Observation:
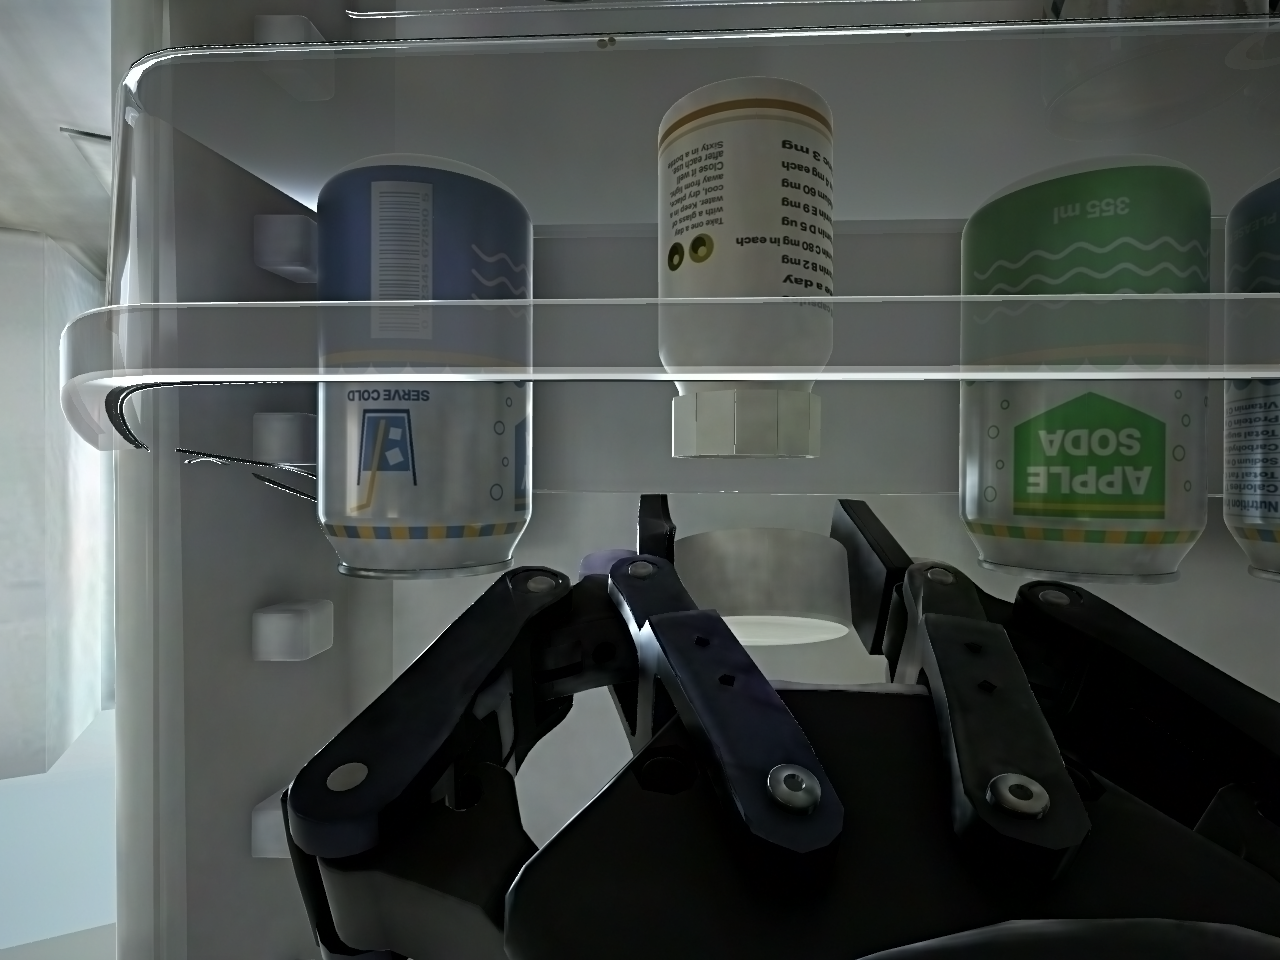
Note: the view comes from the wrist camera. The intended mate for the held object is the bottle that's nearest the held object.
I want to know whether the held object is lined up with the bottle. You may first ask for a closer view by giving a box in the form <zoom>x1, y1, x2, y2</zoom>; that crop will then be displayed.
<zoom>590, 370, 960, 740</zoom>
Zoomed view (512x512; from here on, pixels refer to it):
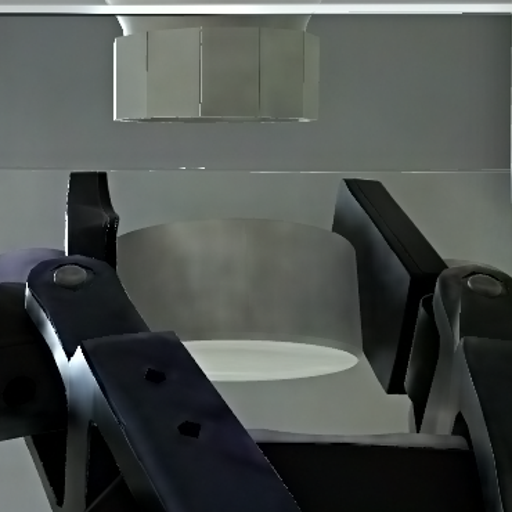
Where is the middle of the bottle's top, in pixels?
(213, 121)
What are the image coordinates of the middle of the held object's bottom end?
(223, 256)
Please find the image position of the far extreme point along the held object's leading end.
(225, 286)
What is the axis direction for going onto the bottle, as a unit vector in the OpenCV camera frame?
[0.01, -1.00, -0.01]
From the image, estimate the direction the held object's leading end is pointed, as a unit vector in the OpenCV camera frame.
[0.03, -0.93, 0.37]
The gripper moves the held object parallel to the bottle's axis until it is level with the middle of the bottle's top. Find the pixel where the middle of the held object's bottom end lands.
(225, 119)
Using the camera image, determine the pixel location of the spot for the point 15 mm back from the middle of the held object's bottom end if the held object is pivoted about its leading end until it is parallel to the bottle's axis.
(223, 341)
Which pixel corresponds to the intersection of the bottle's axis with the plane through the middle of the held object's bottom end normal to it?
(211, 248)
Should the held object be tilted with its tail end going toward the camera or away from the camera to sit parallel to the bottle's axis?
Away
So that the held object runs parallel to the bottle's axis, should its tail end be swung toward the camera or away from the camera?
Away
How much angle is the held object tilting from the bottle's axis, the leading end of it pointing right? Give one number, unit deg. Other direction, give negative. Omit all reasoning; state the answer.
-3
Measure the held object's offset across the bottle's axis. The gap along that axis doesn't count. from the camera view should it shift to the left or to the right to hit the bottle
to the left
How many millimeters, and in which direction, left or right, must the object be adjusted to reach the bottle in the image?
2.2 mm, left
